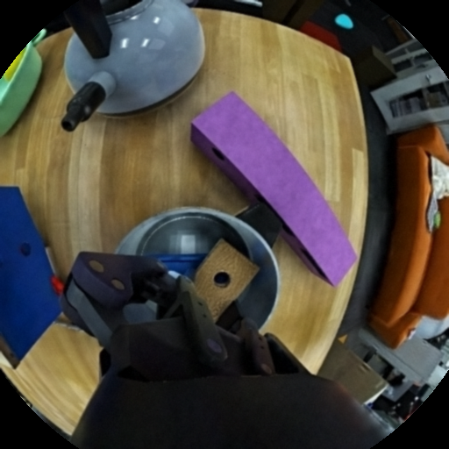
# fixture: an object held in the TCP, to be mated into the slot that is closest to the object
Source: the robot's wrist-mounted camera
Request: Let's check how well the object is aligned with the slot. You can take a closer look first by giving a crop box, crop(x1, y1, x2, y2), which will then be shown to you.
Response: crop(190, 160, 340, 310)
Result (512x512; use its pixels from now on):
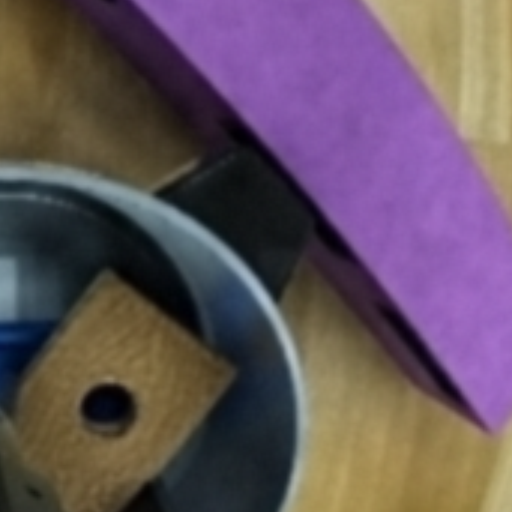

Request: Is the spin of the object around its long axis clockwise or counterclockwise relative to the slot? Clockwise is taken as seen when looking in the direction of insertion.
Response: counterclockwise

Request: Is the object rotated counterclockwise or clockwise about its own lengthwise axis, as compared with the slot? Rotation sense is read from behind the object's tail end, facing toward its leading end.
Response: counterclockwise

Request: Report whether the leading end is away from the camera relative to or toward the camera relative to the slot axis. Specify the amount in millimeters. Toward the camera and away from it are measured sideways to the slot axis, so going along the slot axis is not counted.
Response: Can't tell exactly from this view: somewhere between 4.0 mm toward and 8.0 mm away. A closer look or another angle would help.

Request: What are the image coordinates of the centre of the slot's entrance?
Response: (290,193)

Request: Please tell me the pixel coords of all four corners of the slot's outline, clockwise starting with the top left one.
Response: (225,129), (244,130), (351,256), (327,247)

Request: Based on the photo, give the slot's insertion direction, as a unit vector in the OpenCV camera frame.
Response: [0.70, -0.72, 0.03]

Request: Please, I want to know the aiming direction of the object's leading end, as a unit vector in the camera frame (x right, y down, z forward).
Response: [0.61, -0.79, 0.06]

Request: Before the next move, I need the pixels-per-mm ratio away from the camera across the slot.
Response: 1.0

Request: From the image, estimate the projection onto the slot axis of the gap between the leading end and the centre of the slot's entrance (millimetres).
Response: 40.9 mm

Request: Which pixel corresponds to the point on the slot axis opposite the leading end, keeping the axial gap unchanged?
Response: (172,318)
